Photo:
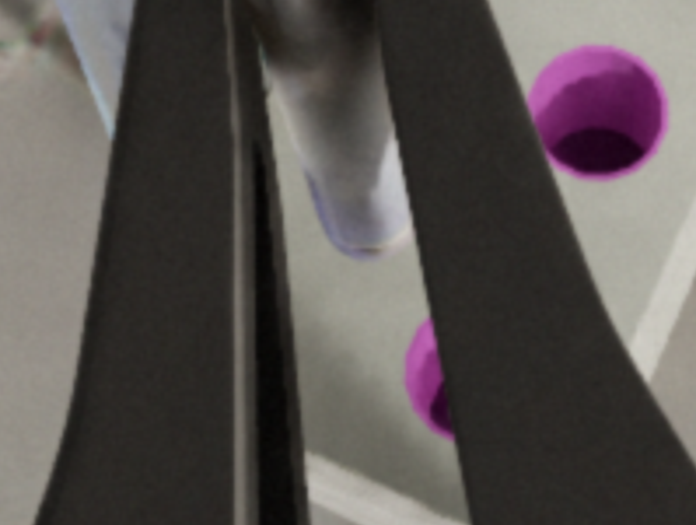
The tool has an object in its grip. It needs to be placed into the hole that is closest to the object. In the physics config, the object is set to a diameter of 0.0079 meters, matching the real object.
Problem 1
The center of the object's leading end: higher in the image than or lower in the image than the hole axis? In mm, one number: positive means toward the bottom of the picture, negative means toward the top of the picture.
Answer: -5
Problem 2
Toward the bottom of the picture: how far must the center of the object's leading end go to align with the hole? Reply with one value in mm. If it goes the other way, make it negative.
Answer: 5
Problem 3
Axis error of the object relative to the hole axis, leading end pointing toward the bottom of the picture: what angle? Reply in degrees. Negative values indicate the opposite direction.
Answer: 1
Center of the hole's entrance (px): (478, 370)
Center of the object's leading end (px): (370, 212)
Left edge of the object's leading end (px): (319, 213)
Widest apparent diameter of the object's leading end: 101 px
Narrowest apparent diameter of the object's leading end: 96 px
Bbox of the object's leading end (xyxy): [320, 164, 420, 261]
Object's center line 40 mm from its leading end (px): (321, 29)
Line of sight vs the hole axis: 12°
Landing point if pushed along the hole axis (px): (407, 317)
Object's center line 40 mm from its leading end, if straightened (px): (309, 39)
